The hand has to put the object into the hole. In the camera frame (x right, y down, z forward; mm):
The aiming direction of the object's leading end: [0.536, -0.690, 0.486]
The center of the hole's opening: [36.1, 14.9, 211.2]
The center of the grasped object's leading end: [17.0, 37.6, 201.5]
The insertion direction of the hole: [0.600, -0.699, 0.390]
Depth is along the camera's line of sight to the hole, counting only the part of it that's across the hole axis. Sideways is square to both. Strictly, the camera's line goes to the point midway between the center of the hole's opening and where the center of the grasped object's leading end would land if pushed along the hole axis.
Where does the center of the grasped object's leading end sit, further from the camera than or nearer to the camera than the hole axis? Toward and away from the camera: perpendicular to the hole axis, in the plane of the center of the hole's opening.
Further
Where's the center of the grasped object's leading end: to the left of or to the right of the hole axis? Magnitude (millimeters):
Left, 0.3 mm
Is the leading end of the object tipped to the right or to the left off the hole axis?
Left
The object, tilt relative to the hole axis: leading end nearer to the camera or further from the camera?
Further
